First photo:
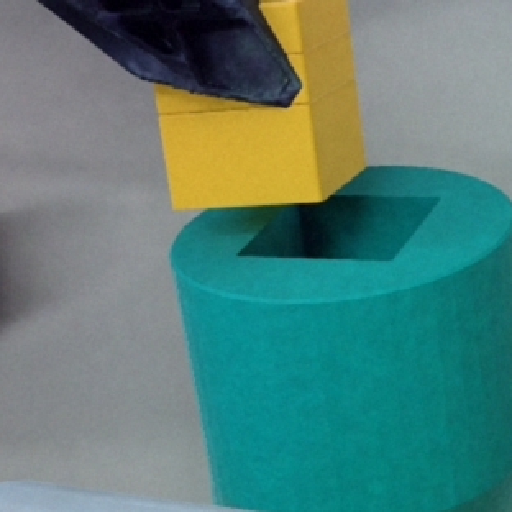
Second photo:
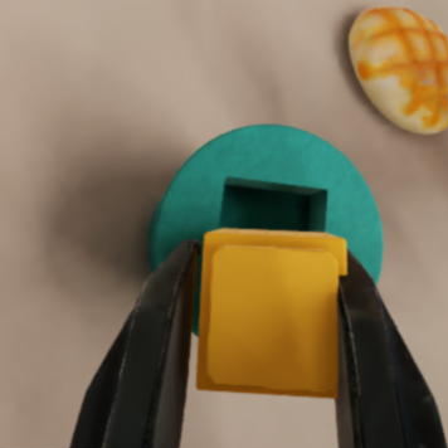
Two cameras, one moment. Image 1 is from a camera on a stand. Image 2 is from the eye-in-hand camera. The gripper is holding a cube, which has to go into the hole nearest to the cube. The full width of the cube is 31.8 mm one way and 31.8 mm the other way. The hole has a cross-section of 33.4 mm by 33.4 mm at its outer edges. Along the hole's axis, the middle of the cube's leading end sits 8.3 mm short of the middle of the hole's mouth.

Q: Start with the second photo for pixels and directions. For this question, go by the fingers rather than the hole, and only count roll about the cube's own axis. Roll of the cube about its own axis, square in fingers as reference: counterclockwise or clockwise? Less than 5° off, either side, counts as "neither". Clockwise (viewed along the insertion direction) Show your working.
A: Across its leading end, its midline runs from (217, 285) to (328, 290)
Square in the fingers, that would run from (217, 286) to (328, 289)
So it's rolled about 1° clockwise
Final answer: neither

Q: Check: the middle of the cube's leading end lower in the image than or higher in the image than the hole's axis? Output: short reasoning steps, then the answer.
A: Leading end at (272, 287), hole at (271, 236)
Gap along the axis ≈ 8.3 mm
Pushed straight in, it lands at (268, 285)
Its miss has a component of 48.3 px down in the image
Scale that way ≈ 3.45 px/mm
Offset = 48.3 / 3.45 = 14.0 mm
Final answer: lower

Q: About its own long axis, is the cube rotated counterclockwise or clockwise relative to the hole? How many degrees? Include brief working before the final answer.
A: Across its leading end, its midline runs from (217, 285) to (328, 290)
Matched to the hole, that would run from (217, 280) to (328, 295)
So it's rolled about 5° counterclockwise
Final answer: counterclockwise, 5°

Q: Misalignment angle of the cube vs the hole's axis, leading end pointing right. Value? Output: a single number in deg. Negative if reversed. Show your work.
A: Leading end at (272, 287)
30 mm back along its center line: (272, 305)
If it were straight, that would be at (291, 301)
The difference has a component of 18.4 px left
At about 4.29 px/mm, that's 18.4 / 4.29 = 4.3 mm
Its tail end leans asin(4.3 / 30) = 8° that way, so its leading end points right
Final answer: 8

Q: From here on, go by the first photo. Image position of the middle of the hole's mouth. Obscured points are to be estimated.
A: (341, 225)

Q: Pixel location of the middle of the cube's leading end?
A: (272, 187)

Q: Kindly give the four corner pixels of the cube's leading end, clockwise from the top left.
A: (171, 210), (228, 175), (367, 166), (322, 202)

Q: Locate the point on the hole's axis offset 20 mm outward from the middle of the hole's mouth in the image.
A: (329, 133)

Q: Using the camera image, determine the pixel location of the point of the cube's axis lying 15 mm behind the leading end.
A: (262, 115)

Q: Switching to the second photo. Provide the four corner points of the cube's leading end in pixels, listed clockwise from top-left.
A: (220, 228), (328, 232), (328, 352), (214, 345)

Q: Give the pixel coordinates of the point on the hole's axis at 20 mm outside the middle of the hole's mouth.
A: (282, 237)

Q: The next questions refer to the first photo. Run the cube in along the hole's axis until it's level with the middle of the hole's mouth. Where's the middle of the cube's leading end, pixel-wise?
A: (278, 225)

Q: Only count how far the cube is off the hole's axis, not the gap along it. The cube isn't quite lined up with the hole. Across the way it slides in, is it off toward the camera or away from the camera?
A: away

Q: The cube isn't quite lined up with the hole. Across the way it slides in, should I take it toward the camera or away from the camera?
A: toward
